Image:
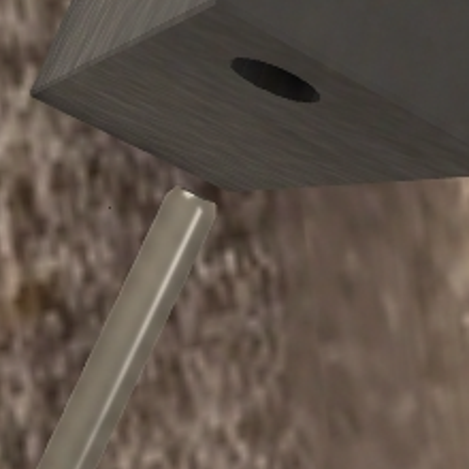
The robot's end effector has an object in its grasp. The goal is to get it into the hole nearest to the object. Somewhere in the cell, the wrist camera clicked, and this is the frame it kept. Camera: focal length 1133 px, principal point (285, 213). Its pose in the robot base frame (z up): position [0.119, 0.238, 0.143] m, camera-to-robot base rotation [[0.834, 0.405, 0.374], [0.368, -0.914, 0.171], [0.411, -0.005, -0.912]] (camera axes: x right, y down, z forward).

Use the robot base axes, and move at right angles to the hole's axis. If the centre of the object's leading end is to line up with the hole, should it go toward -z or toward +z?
+z
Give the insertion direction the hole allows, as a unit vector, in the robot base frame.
[0.00, 1.00, 0.00]
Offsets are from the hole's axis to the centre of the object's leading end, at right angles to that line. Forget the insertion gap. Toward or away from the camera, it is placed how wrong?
Too far away from the camera
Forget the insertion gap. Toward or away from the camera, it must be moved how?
Toward the camera
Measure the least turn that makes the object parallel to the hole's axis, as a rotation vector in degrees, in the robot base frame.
[-13, 0, -1]
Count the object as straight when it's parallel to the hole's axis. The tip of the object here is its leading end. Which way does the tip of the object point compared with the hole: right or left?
Right
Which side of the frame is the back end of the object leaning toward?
Left
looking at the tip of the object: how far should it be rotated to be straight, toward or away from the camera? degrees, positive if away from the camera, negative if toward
+13°
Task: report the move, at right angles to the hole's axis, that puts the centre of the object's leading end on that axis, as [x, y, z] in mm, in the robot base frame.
[1.4, 0.0, 3.4]
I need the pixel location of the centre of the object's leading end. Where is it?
(196, 194)
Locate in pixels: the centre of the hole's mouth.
(274, 80)
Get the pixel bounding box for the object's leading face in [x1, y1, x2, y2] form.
[171, 183, 220, 206]
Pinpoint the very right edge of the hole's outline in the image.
(320, 100)
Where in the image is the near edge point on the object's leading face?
(195, 196)
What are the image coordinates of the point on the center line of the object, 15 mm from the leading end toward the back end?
(120, 353)
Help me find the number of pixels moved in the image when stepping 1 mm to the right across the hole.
11.9
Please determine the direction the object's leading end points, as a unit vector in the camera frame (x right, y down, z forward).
[0.43, -0.90, -0.05]
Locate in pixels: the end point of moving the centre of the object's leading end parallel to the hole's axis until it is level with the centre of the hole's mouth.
(245, 77)
